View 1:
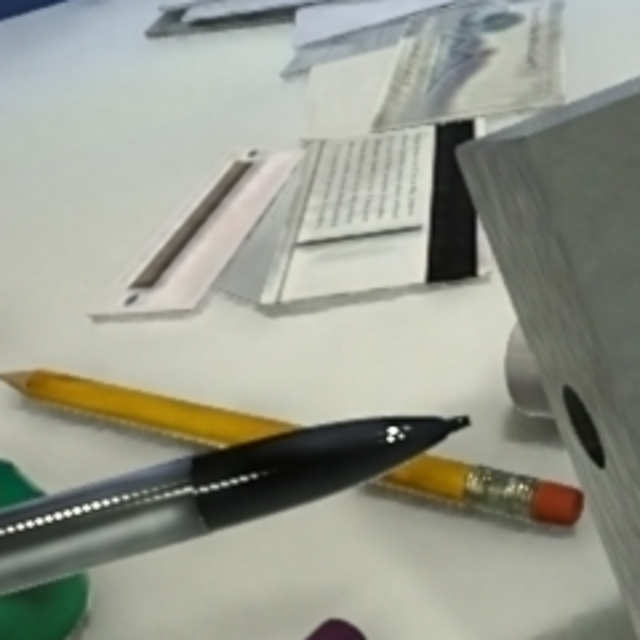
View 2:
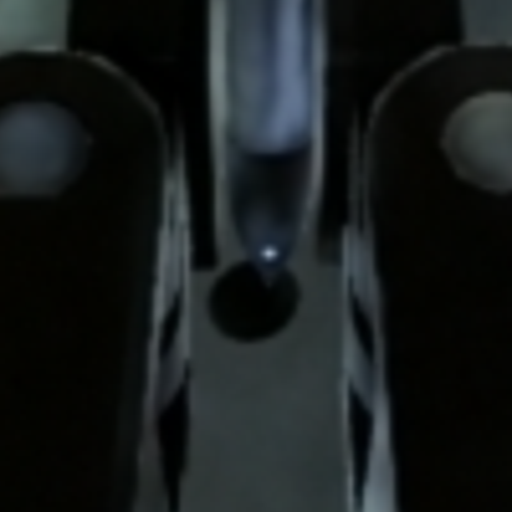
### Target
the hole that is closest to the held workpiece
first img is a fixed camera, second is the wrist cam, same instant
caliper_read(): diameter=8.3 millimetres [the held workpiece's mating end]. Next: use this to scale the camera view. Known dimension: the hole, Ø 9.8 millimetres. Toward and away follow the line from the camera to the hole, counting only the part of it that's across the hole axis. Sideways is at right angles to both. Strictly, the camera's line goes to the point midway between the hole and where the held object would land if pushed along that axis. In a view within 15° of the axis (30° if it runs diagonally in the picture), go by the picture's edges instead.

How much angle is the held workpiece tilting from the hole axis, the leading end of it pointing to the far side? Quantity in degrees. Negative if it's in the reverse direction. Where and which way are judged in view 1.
-12

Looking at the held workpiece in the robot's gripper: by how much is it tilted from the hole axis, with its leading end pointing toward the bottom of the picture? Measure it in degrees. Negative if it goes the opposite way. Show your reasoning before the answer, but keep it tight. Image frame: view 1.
Leading end at [470, 420]
30 mm back along its center line: [191, 497]
If it were straight, that would be at [195, 542]
The difference has a component of 44.6 px toward the top of the picture
At about 9.86 px/mm, that's 44.6 / 9.86 = 4.5 mm
Its back end leans asin(4.5 / 30) = 9° that way, so its leading end points toward the bottom of the picture
Final answer: 9

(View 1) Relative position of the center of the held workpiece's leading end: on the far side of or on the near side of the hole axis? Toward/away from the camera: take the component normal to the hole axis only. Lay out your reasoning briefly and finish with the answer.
View 1: leading end at [470, 420], hole at [583, 427]
View 2: leading end at [269, 277], hole at [253, 299]
Let g be the gap along the axis, d the offset away from view 1's camera, and s the offset downward in view 1
s ≈ -5.6 mm
In view 1 it looks 10.5 mm out along the axis: 0.97 g + 0.23 d = 10.5
In view 2 it looks 2.4 mm across the axis (right is positive): 0.98 d - 0.21 s = 2.4
Solving: g = 10.5 mm, d = 1.2 mm
Final answer: far side
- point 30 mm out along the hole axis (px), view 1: [317, 548]
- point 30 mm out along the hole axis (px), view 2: [165, 146]
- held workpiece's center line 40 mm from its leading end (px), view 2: [269, 28]
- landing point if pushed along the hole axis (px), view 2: [296, 325]
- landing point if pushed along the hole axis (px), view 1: [559, 380]

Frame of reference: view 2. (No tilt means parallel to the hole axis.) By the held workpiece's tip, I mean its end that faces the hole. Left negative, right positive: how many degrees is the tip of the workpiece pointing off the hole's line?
-13°

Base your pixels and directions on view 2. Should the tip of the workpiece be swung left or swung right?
It should be swung right.
